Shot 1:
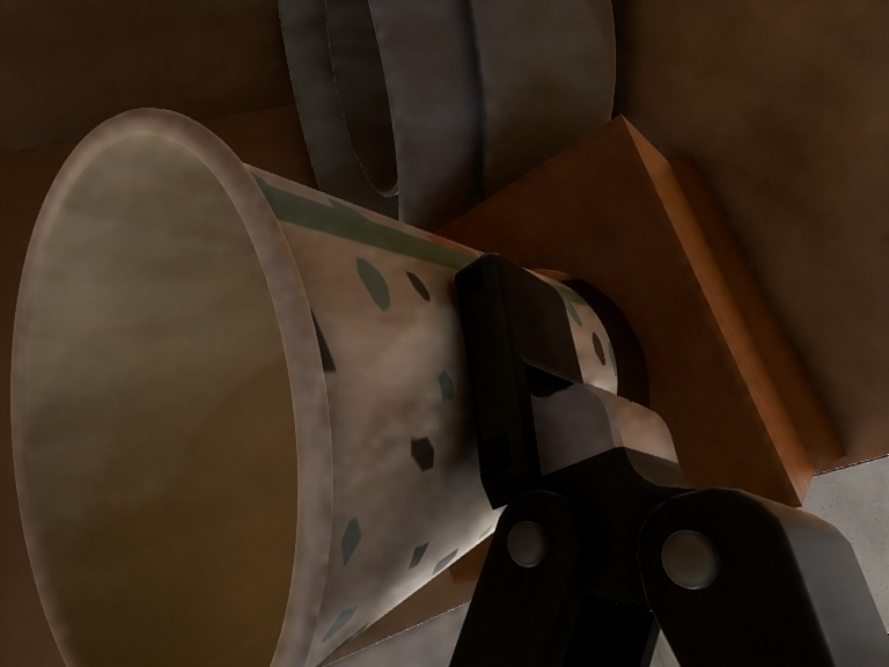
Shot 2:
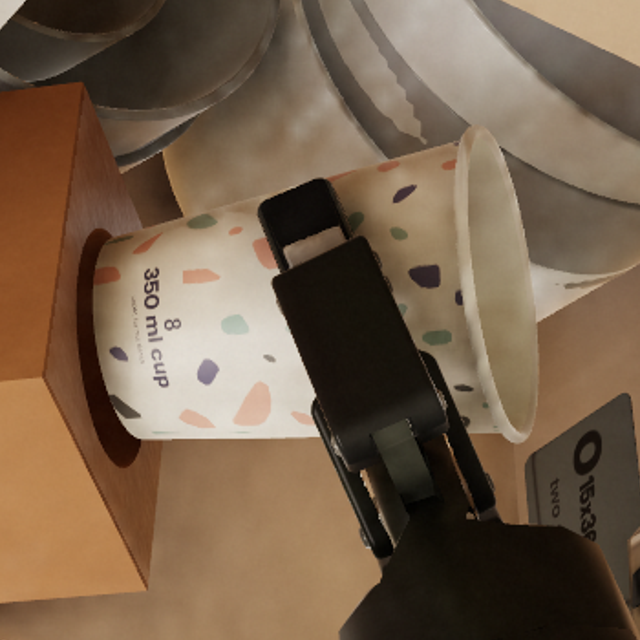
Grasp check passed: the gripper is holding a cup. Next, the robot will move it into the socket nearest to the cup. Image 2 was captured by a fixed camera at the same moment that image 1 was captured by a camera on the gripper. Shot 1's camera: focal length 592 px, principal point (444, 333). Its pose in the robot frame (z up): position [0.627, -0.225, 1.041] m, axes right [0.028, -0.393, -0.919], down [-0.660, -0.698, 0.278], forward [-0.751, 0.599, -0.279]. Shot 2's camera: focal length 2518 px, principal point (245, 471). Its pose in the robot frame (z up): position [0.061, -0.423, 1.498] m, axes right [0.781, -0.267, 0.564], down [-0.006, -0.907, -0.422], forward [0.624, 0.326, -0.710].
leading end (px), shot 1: (519, 377)
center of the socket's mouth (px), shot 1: (529, 388)
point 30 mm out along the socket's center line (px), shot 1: (475, 394)
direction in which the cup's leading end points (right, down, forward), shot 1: [0.62, -0.02, 0.79]
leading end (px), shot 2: (129, 338)
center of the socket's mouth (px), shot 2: (113, 348)
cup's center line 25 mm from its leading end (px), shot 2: (211, 326)
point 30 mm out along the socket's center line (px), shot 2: (213, 337)
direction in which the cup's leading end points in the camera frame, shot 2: [-0.95, 0.12, 0.29]
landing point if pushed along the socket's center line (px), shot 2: (114, 340)
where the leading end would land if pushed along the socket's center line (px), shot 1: (526, 376)
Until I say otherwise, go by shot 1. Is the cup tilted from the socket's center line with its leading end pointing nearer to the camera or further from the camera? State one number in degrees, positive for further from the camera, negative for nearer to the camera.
-3.6
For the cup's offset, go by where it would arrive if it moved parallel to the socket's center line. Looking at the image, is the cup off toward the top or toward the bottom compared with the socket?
It's off toward the top of the image.
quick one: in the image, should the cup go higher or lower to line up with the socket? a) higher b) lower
b
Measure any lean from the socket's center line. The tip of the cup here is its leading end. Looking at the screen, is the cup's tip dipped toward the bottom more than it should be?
No
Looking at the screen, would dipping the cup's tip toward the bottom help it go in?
Yes
